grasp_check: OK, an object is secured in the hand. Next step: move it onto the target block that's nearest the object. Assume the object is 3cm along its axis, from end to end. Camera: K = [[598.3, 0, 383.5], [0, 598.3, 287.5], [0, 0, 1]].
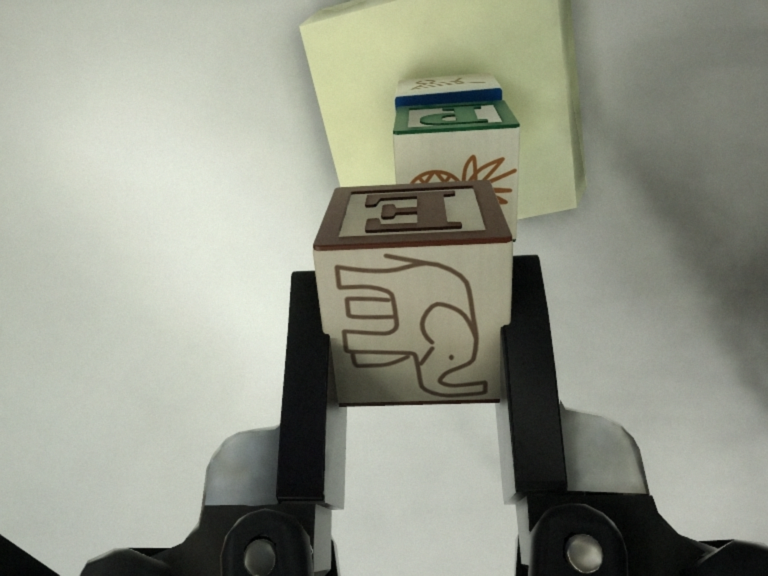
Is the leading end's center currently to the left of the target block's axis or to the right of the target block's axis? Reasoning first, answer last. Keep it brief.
Leading end at (415, 254), target block at (456, 189)
Gap along the axis ≈ 30.8 mm
Pushed straight on, it lands at (416, 202)
Its miss has a component of 41.7 px to the left
Scale that way ≈ 4.12 px/mm
Offset = 41.7 / 4.12 = 10.1 mm
Final answer: left
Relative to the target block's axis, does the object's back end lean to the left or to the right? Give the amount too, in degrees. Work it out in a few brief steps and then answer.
Leading end at (415, 254)
20 mm back along its center line: (415, 301)
If it were straight, that would be at (414, 303)
The difference has a component of 1.5 px to the right
At about 5.87 px/mm, that's 1.5 / 5.87 = 0.3 mm
Its back end leans asin(0.3 / 20) = 1° that way, so its leading end points to the left
Final answer: 1 degree right
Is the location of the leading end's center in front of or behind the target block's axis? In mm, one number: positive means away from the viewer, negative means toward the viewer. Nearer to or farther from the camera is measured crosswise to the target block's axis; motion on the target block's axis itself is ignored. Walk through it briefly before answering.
Leading end at (415, 254), target block at (456, 189)
Gap along the axis ≈ 30.8 mm
Pushed straight on, it lands at (416, 202)
Its miss has a component of 9.7 px away from the viewer
Scale that way ≈ 3.92 px/mm
Offset = 9.7 / 3.92 = 2.5 mm
Final answer: 2.5
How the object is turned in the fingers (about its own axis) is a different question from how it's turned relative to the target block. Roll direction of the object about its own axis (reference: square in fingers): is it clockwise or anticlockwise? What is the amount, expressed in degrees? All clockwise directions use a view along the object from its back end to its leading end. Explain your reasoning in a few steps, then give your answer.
Across its leading end, its midline runs from (341, 257) to (489, 251)
Square in the fingers, that would run from (342, 258) to (489, 250)
So it's rolled about 1° clockwise
Final answer: 1 degree clockwise
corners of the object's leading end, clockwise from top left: (334, 187), (490, 178), (488, 316), (348, 321)
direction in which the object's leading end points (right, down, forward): [0.04, -0.45, 0.89]
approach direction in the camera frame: [0.05, -0.47, 0.88]
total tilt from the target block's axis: 1 degree
